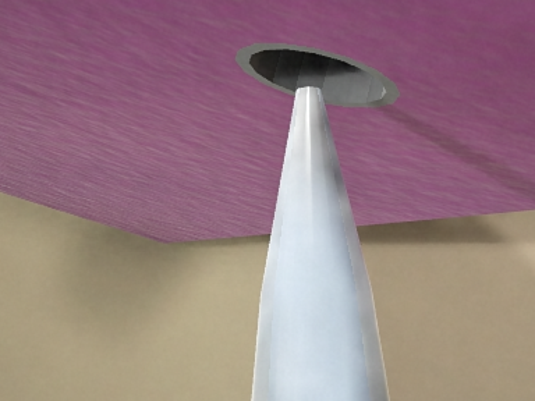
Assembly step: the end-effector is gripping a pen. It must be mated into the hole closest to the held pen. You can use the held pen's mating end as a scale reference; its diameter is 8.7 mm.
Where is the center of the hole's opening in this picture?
(317, 77)
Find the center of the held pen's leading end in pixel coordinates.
(308, 90)
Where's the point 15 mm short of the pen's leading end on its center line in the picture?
(317, 325)
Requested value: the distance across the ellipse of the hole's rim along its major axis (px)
139 px
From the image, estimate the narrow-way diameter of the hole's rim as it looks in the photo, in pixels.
43 px
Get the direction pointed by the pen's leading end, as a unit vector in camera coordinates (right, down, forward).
[-0.06, -0.95, 0.30]
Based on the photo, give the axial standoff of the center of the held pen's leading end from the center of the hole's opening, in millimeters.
2 mm
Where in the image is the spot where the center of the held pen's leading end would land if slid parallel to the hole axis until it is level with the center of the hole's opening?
(314, 66)
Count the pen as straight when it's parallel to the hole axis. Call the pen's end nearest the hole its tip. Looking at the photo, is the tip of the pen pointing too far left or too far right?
It's pointing too far left.
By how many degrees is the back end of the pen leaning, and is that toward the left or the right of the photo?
16°, toward the right.
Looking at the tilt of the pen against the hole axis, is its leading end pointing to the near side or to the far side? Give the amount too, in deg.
0 degrees
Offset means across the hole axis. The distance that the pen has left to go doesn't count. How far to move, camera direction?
2 mm away from the camera.
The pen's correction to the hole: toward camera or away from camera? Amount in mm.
Away from camera, 2 mm.
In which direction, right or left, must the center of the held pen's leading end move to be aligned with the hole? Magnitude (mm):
0 mm
